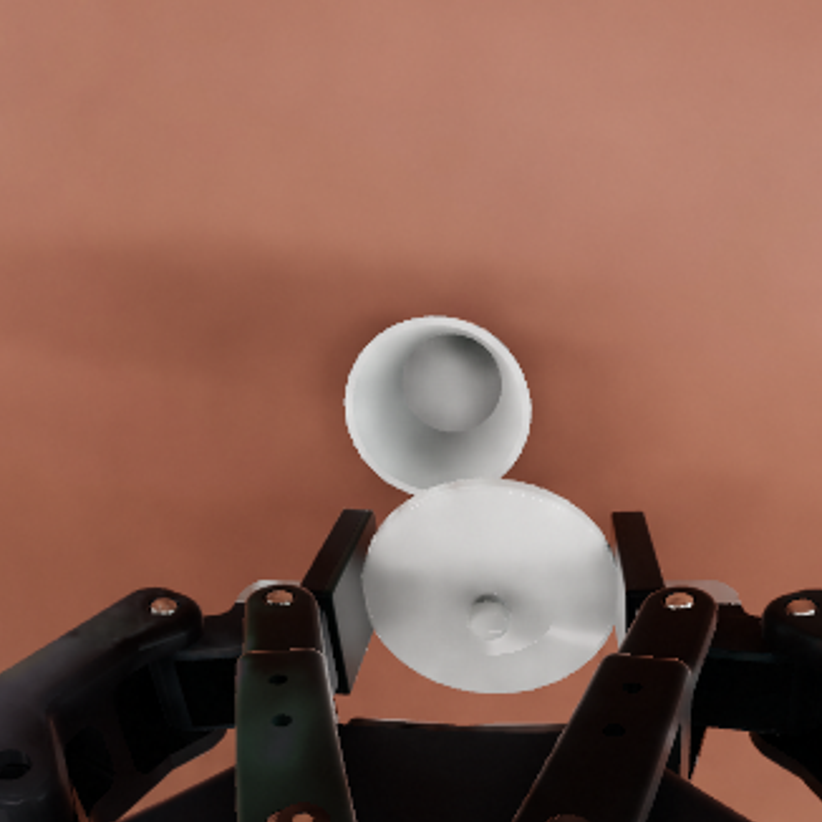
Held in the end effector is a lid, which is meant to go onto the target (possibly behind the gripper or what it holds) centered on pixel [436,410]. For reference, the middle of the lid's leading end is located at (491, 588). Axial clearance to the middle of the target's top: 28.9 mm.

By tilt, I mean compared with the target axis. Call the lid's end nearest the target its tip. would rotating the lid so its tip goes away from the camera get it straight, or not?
yes
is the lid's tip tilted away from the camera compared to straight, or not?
no
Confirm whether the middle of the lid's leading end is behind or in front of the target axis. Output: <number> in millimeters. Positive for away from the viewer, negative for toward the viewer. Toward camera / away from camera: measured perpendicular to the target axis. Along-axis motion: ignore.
25
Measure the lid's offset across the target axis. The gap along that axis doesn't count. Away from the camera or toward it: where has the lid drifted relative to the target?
Away from it
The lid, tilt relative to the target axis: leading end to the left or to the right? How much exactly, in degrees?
left, 3°
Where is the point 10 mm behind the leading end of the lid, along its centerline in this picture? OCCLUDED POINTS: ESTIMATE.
(489, 617)
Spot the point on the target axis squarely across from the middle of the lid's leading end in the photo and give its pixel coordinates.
(417, 444)
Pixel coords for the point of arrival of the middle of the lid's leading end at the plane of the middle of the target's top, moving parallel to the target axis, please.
(498, 534)
